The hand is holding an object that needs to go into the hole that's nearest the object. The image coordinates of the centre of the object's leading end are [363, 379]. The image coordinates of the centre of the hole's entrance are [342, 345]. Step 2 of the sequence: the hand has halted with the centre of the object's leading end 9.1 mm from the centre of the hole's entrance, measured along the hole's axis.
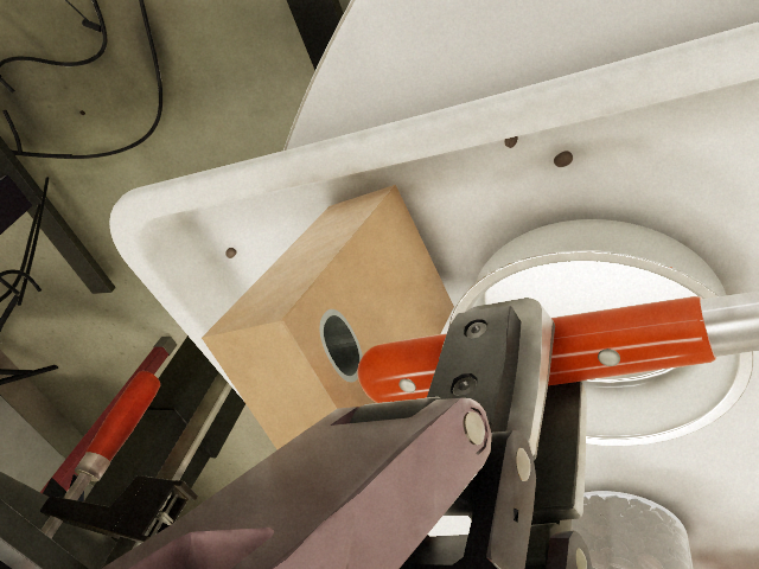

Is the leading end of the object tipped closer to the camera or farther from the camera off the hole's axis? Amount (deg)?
closer, 0.4°
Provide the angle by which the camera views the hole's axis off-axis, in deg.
53.1°
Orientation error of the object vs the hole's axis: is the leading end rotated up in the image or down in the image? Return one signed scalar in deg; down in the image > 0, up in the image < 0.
0.5
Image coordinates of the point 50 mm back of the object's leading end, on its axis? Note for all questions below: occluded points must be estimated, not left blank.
[537, 354]
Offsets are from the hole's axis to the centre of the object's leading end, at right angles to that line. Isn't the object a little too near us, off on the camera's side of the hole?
Yes
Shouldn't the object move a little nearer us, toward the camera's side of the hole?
No
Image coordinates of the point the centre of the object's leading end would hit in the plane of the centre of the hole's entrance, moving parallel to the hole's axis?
[337, 382]
